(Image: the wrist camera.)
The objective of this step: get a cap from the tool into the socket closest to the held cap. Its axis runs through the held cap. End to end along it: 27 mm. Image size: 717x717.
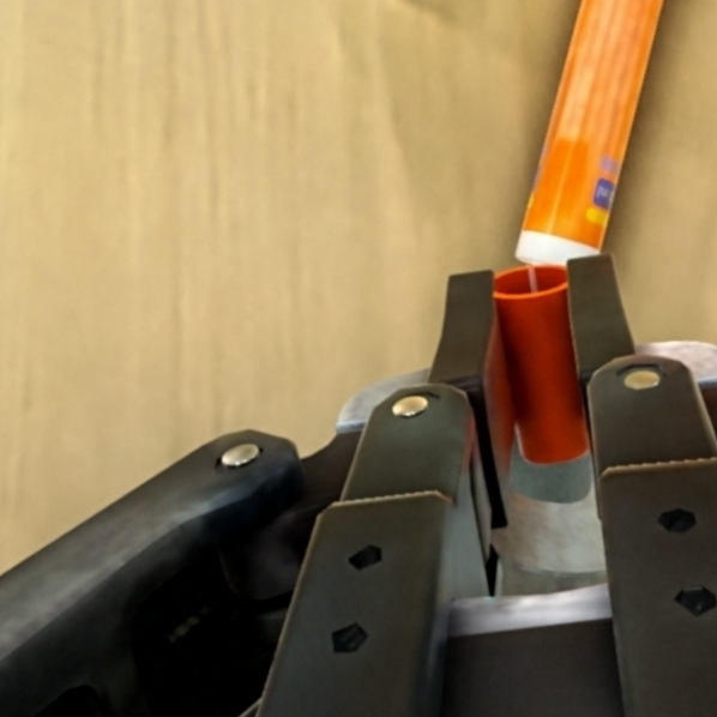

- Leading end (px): x=554, y=448
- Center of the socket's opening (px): x=544, y=465
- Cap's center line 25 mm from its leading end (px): x=532, y=295
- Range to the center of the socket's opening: 16.6 cm
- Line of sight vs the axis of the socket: 48°
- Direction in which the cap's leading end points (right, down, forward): [0.15, 0.97, 0.20]
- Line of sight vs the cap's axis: 63°
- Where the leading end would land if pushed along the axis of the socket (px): x=546, y=473
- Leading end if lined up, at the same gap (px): x=552, y=440
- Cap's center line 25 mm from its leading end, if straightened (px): x=597, y=319
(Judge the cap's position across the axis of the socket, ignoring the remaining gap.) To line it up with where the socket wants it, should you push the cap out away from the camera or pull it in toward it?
Push out
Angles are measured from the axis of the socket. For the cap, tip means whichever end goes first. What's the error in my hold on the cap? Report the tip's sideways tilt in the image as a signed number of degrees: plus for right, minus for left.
24°
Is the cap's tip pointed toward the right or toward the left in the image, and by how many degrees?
Toward the right, 24°
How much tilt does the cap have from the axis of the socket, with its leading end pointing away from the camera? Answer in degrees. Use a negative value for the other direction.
-11
